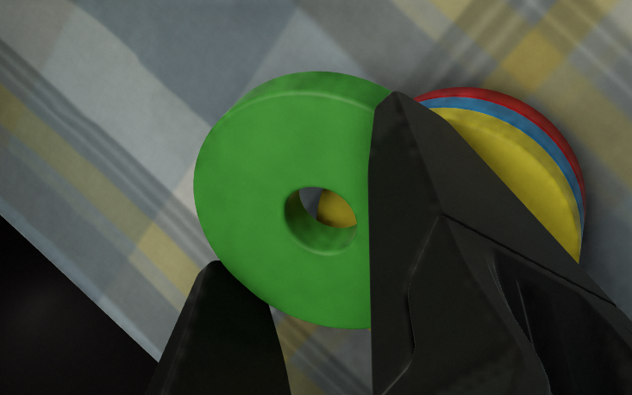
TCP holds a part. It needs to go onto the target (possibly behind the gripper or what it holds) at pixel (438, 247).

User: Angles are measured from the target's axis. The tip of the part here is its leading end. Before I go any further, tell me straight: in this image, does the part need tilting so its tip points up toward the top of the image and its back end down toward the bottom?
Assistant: No
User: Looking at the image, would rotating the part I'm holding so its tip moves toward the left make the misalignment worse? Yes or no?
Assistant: Yes
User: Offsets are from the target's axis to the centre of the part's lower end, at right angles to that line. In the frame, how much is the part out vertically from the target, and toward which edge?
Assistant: 8.5 mm, toward the top edge
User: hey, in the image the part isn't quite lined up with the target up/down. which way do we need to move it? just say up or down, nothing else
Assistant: down
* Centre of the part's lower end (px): (334, 195)
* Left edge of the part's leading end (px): (213, 180)
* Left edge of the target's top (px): (313, 227)
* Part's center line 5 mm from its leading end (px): (324, 211)
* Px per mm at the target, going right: 6.0
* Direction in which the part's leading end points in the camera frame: [0.34, -0.52, 0.79]
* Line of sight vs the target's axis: 27°
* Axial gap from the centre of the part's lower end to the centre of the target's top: 4.6 mm
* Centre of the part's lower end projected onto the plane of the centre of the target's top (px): (343, 186)
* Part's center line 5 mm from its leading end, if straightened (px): (323, 206)
